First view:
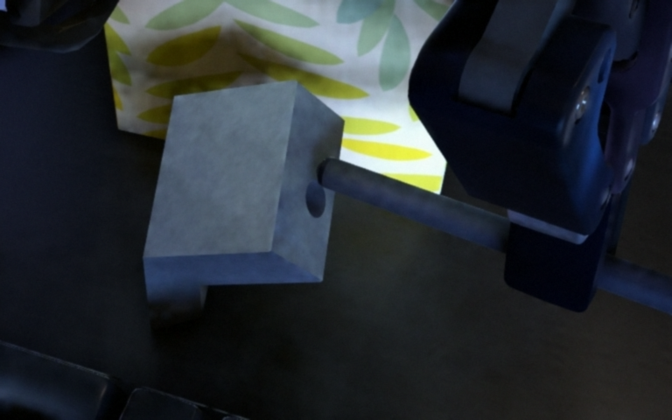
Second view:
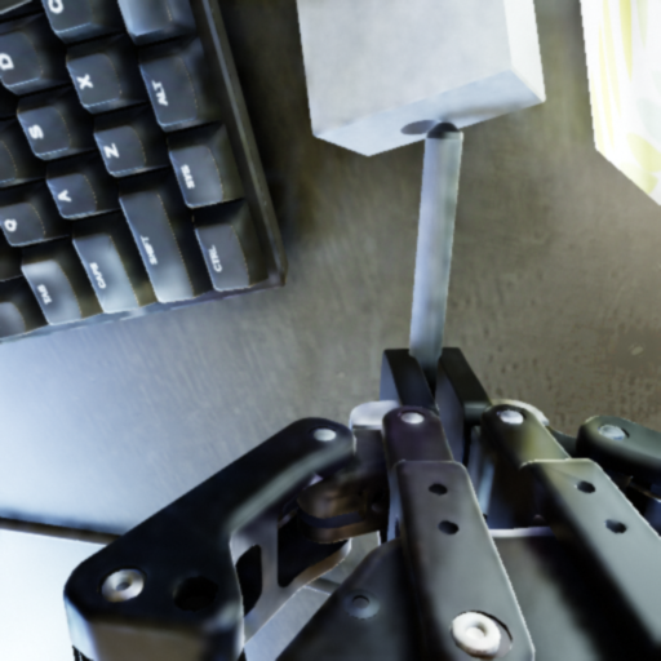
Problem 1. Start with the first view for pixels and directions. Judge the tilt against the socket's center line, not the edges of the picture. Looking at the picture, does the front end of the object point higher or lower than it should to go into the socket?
higher
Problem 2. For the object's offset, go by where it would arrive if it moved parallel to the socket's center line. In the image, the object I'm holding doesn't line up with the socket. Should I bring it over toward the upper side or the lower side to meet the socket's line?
lower
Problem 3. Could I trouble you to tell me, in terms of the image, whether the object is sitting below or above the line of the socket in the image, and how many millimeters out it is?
Above, 8.0 mm
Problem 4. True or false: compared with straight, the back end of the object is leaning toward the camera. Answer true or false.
false
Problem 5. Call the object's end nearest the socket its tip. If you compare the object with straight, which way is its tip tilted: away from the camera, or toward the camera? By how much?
Toward the camera, 5 degrees
